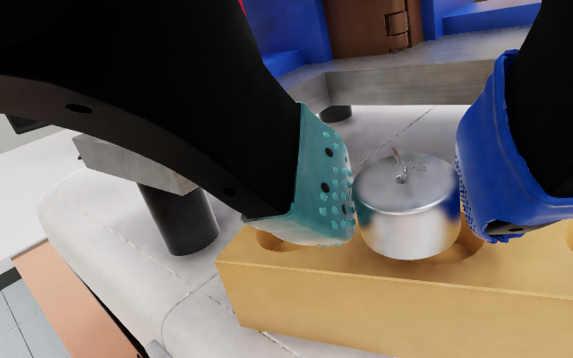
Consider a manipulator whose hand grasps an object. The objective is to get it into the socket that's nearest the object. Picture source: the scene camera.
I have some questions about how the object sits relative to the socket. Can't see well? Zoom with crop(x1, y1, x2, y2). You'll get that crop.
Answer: crop(300, 60, 570, 330)
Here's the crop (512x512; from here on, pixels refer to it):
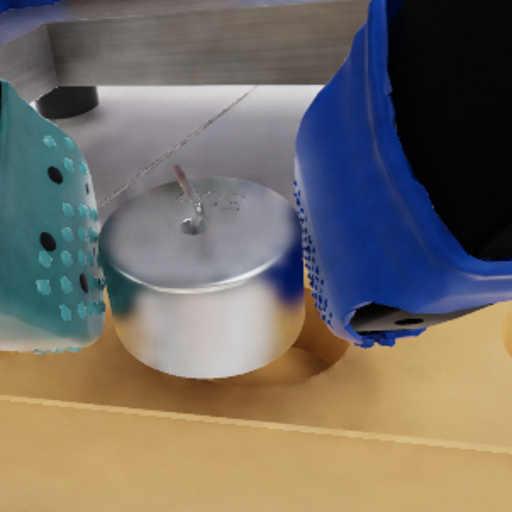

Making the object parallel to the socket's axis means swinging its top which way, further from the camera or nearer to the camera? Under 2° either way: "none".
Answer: Further

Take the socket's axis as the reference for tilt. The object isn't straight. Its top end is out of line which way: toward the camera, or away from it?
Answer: toward

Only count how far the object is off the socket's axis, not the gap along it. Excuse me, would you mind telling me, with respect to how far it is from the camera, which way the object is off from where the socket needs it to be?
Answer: Too near the camera

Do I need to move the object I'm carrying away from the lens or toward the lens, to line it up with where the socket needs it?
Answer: I need to move it away from the lens.
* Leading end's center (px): (205, 314)
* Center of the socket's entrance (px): (251, 328)
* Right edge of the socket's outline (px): (350, 322)
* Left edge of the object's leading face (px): (115, 320)
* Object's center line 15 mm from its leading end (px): (194, 224)
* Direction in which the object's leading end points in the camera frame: [0.26, 0.82, 0.52]
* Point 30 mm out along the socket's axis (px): (232, 135)

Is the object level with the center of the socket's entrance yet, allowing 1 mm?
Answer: No
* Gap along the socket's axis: 6.7 mm
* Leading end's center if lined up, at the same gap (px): (247, 289)
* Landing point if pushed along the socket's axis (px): (210, 354)
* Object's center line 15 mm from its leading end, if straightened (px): (193, 218)
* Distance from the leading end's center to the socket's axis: 8.0 mm
